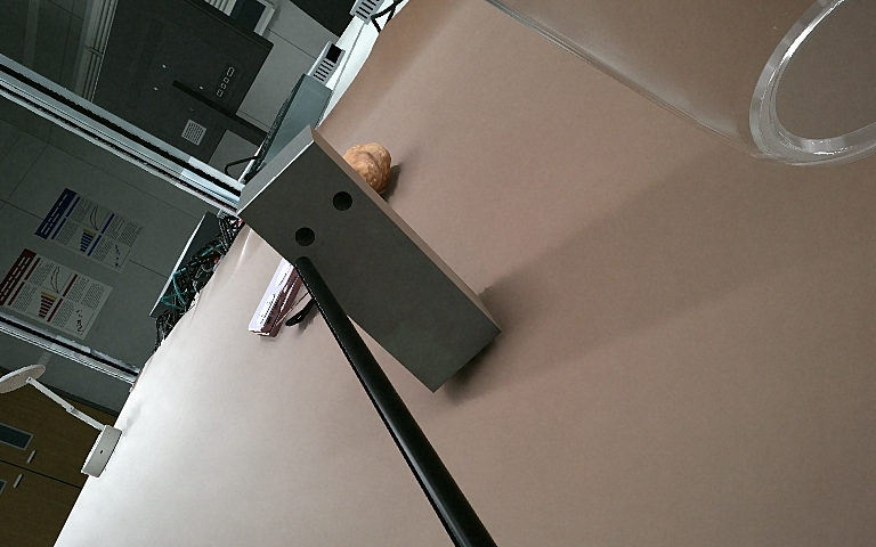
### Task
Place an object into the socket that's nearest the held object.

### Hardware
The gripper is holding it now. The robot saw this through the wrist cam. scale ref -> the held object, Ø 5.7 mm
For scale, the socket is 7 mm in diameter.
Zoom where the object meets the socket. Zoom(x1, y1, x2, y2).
zoom(250, 180, 370, 300)
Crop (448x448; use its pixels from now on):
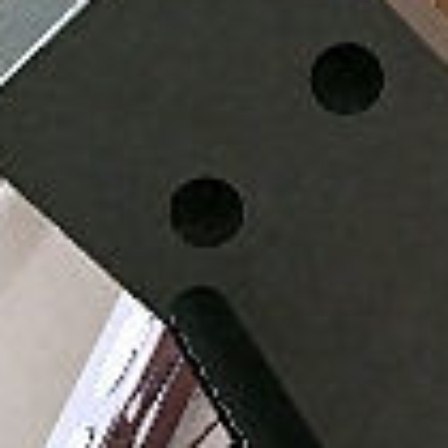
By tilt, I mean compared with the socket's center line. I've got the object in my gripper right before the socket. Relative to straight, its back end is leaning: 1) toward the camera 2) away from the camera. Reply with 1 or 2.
2
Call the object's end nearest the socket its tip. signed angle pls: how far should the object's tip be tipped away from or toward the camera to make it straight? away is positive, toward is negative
+3°
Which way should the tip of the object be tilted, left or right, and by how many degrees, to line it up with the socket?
Right, 10 degrees
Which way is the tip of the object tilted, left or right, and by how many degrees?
Left, 10 degrees
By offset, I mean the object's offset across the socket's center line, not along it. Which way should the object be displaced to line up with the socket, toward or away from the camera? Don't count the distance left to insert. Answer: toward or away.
toward
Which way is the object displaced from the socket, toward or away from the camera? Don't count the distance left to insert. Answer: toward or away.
away
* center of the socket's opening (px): x=206, y=212
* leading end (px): x=199, y=317
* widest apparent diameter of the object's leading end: 68 px
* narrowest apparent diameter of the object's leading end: 61 px
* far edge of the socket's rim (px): x=209, y=248
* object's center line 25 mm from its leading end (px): x=268, y=429
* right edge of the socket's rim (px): x=244, y=209
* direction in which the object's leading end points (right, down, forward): [-0.38, -0.36, 0.86]
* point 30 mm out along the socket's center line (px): x=216, y=315
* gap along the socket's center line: 26.3 mm
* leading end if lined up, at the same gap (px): x=215, y=300
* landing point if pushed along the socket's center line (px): x=192, y=228
